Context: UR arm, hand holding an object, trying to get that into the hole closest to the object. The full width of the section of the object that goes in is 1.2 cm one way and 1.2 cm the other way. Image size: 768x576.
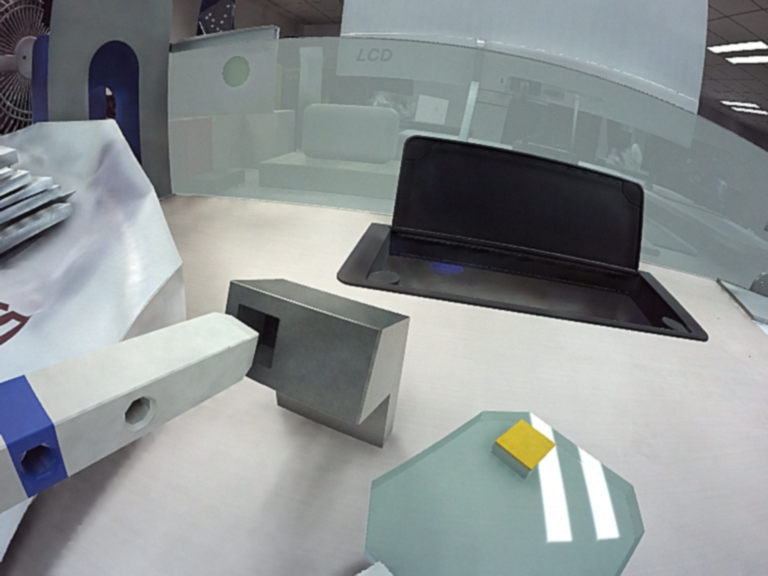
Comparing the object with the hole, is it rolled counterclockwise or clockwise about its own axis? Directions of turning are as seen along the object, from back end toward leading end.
clockwise
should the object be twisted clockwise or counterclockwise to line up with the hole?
counterclockwise
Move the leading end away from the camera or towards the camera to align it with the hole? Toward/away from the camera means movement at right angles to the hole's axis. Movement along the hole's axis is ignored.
towards
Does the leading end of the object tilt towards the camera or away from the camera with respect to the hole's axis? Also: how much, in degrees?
towards, 4°
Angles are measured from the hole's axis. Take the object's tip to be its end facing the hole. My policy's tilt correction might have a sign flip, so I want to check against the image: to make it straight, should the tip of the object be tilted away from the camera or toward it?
The tip should be tilted away from the camera.
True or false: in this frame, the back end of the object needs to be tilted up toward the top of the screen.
True
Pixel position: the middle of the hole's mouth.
(254, 335)
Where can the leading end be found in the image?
(241, 340)
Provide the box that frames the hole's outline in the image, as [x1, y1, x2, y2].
[231, 303, 279, 369]
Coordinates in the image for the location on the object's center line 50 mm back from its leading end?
(44, 426)
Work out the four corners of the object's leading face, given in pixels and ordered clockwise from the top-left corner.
(230, 312), (261, 332), (252, 368), (223, 347)
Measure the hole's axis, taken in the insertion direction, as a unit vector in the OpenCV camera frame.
[0.30, -0.03, 0.95]
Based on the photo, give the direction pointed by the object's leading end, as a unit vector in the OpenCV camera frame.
[0.34, -0.16, 0.93]
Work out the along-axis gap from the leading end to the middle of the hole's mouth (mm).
3 mm
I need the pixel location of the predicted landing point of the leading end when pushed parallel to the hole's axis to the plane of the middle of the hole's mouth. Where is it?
(248, 338)
